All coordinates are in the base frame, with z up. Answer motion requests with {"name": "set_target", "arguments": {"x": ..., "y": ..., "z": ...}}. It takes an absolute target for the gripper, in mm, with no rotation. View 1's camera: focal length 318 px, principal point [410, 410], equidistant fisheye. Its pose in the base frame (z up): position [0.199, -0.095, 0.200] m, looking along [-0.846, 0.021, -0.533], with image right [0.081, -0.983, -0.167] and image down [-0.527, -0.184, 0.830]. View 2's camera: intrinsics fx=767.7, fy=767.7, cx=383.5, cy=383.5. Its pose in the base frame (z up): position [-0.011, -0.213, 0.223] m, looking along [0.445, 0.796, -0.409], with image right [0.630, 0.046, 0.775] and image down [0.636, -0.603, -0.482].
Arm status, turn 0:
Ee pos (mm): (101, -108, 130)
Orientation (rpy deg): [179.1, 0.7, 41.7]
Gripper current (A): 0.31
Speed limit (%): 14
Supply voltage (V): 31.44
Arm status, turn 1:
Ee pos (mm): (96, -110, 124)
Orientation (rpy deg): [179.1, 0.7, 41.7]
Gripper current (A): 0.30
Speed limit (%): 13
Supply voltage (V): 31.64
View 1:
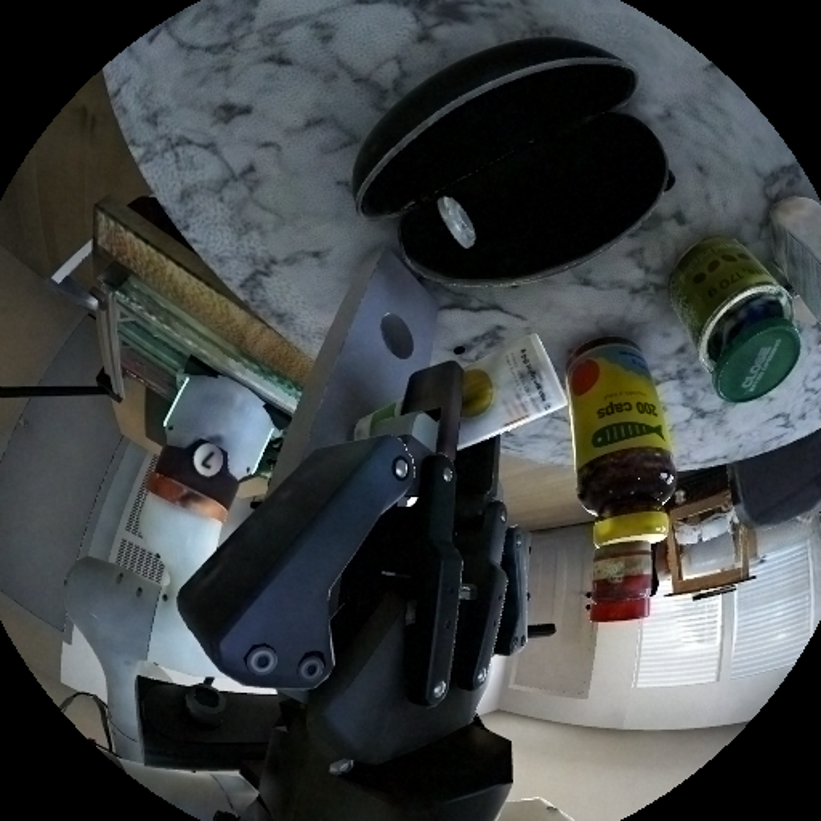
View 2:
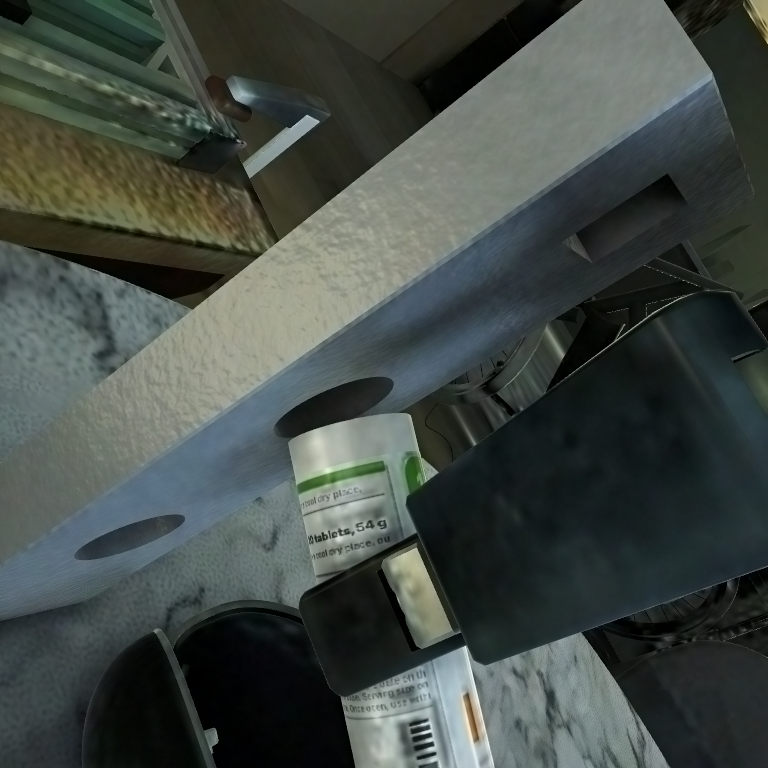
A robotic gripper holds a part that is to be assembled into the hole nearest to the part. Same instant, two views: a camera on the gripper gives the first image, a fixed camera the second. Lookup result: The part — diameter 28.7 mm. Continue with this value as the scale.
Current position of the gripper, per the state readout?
(96, -110, 124)

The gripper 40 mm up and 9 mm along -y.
{"name": "set_target", "arguments": {"x": 96, "y": -119, "z": 164}}

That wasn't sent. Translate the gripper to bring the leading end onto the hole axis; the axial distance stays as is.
{"name": "set_target", "arguments": {"x": 95, "y": -111, "z": 123}}

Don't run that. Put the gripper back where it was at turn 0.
{"name": "set_target", "arguments": {"x": 101, "y": -108, "z": 130}}
